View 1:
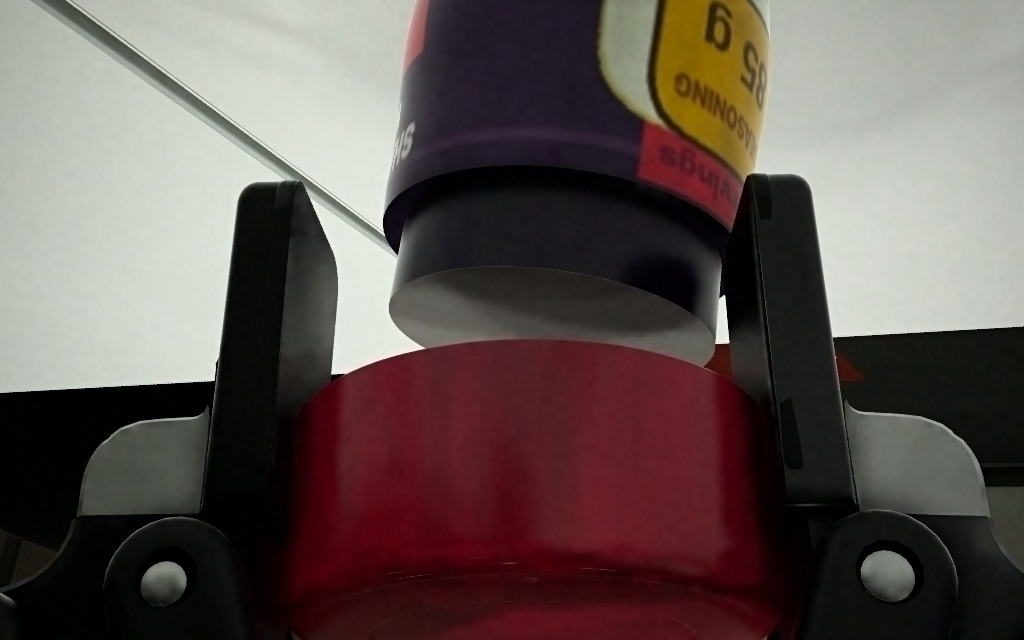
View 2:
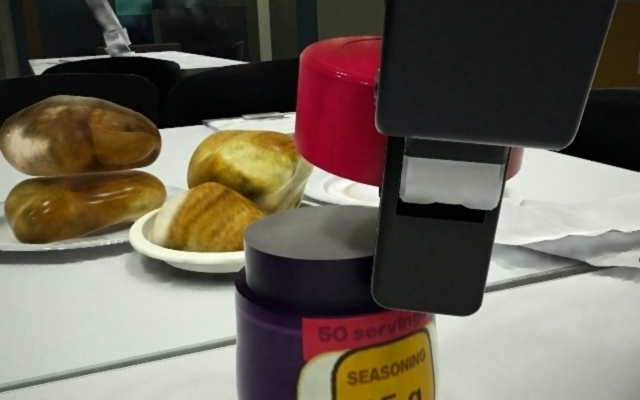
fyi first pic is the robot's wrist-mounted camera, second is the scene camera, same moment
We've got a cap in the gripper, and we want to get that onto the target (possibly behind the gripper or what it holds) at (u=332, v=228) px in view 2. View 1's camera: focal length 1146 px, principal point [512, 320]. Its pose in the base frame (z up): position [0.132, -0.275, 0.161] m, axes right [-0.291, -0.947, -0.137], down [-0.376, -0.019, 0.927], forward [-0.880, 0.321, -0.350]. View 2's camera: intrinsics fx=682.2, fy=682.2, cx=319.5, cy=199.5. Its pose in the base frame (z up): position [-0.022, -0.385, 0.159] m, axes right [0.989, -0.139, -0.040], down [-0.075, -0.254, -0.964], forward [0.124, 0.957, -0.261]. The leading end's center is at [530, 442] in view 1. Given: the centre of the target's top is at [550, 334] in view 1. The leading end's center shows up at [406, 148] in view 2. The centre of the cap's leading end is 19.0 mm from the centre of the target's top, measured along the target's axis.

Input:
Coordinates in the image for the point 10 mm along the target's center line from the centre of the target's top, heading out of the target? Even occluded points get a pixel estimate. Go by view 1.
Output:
[540, 408]
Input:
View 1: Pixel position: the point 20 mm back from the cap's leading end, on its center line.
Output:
[531, 628]
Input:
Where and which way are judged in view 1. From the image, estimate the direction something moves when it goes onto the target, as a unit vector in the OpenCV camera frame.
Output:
[0.14, -0.93, 0.35]
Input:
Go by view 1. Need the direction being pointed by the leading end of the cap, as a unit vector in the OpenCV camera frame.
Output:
[0.00, -0.88, 0.47]
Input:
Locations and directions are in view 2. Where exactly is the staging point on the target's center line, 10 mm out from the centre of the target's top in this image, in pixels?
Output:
[330, 187]
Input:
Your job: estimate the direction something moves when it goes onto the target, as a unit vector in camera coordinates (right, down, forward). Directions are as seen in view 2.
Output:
[0.04, 0.96, 0.26]
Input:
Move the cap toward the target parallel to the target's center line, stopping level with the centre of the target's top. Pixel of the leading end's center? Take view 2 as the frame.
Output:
[406, 229]
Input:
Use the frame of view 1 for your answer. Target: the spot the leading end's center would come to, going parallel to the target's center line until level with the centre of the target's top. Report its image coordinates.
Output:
[552, 282]
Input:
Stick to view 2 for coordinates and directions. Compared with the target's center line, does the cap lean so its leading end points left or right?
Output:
left
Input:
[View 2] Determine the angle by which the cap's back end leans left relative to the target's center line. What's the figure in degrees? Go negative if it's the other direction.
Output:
-6.4
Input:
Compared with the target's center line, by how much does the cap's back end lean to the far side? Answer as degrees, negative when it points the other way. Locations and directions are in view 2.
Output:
-8.4
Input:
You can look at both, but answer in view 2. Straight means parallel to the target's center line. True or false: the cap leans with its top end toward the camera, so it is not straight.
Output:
True
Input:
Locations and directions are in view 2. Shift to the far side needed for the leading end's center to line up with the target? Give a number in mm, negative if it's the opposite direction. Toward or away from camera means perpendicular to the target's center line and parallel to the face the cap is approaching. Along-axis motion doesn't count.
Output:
1.4
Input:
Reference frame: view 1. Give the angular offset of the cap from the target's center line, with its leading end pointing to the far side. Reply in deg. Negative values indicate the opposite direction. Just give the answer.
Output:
7.4
